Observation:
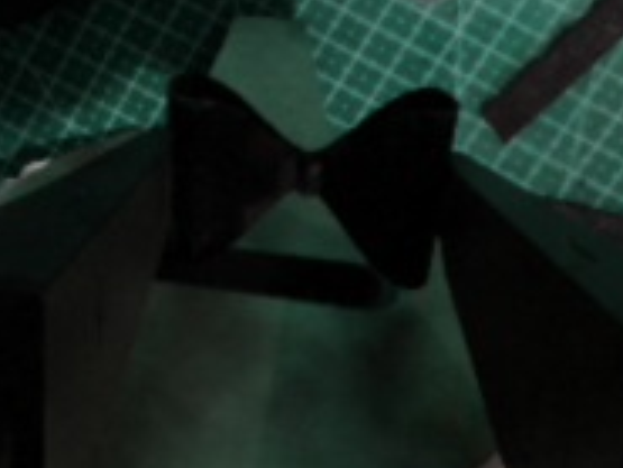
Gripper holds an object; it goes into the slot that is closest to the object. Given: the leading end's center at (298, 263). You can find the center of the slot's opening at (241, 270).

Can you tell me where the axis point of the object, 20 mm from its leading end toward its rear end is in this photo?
(306, 163)
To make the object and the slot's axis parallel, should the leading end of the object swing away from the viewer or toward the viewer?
Toward
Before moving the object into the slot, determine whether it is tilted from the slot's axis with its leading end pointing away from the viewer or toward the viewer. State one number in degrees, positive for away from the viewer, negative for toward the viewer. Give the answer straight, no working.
3
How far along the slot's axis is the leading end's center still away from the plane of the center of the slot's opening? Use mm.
3 mm
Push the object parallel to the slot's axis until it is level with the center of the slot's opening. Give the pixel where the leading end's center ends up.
(296, 278)
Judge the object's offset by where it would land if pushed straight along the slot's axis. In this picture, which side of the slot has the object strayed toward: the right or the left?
It has strayed toward the right.
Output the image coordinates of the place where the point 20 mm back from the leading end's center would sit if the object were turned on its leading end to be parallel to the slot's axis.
(306, 160)
